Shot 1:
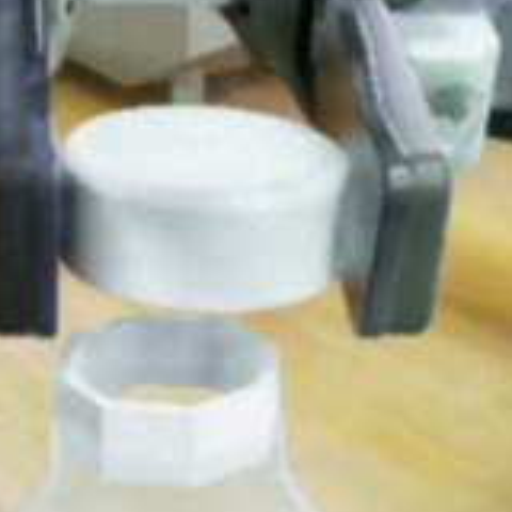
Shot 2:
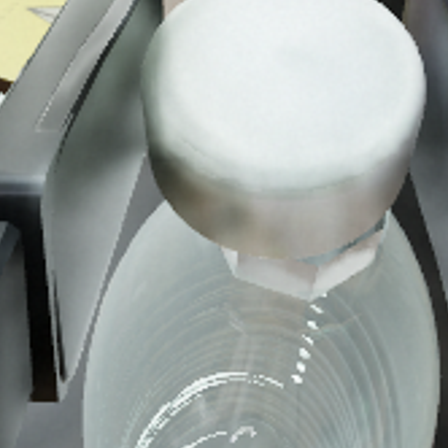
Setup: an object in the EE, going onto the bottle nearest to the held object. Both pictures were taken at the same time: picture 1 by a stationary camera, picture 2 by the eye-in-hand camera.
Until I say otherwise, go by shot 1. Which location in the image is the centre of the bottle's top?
(167, 358)
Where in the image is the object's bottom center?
(200, 255)
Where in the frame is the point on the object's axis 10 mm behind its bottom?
(206, 163)
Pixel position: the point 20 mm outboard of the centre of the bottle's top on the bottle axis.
(166, 179)
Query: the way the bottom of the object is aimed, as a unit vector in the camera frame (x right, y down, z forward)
[-0.08, 0.93, 0.36]
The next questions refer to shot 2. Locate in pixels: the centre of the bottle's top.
(301, 166)
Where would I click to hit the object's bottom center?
(280, 127)
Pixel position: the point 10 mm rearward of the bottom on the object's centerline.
(283, 67)
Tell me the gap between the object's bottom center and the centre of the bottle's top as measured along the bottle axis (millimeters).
10.6 mm
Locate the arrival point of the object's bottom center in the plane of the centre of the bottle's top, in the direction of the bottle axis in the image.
(271, 181)
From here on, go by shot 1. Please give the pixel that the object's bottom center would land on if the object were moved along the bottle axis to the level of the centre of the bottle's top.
(200, 347)
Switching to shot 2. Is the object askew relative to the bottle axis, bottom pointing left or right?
Right
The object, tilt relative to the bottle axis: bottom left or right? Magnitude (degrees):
Right, 3°
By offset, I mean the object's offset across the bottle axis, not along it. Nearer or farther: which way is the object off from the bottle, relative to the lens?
Nearer
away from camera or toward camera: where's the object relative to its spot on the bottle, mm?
toward camera, 2.8 mm
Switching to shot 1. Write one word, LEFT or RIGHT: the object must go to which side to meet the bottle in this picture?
LEFT
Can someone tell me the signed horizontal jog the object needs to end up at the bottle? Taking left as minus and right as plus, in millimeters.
-3.5 mm
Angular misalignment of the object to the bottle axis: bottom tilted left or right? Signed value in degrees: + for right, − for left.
-3
